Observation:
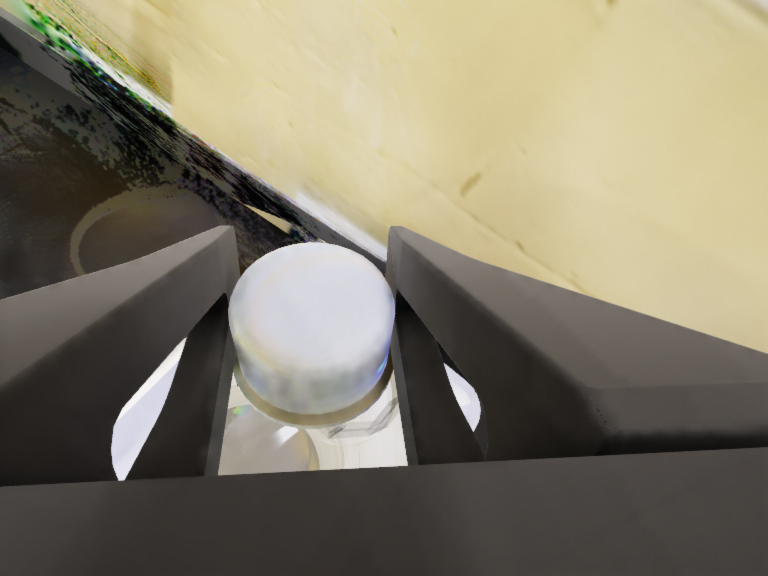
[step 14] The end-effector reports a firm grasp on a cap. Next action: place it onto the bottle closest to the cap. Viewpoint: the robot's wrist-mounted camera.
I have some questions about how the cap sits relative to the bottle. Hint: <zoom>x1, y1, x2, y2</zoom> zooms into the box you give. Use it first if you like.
<zoom>120, 180, 470, 530</zoom>
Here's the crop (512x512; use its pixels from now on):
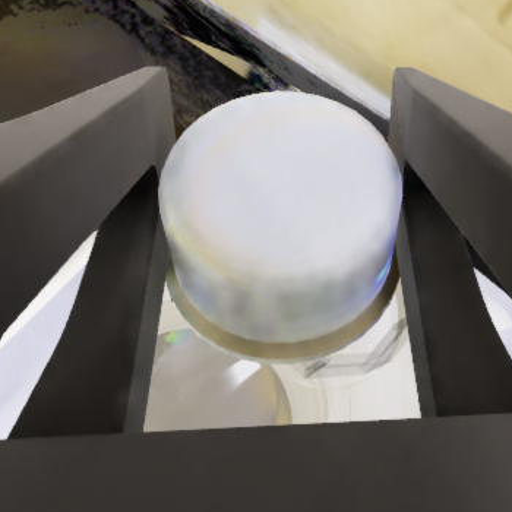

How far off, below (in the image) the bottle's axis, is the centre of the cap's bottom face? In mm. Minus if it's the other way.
-1.5

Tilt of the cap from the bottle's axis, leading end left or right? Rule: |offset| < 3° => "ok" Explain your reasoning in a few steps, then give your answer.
Leading end at [285, 253]
10 mm back along its center line: [283, 212]
If it were straight, that would be at [299, 232]
The difference has a component of 16.5 px left
At about 7.68 px/mm, that's 16.5 / 7.68 = 2.1 mm
Its tail end leans asin(2.1 / 10) = 12° that way, so its leading end points right
Answer: Right

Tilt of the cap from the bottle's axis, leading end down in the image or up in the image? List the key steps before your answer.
Leading end at [285, 253]
10 mm back along its center line: [283, 212]
If it were straight, that would be at [299, 232]
The difference has a component of 19.1 px up in the image
At about 7.36 px/mm, that's 19.1 / 7.36 = 2.6 mm
Its tail end leans asin(2.6 / 10) = 15° that way, so its leading end points down in the image
Answer: Down
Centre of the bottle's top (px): [352, 282]
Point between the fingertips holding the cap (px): [283, 109]
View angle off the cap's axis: 32°
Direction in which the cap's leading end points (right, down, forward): [-0.08, 0.63, 0.77]
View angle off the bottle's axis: 21°
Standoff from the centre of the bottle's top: 6.2 mm
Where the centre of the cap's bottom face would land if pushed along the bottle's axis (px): [276, 265]
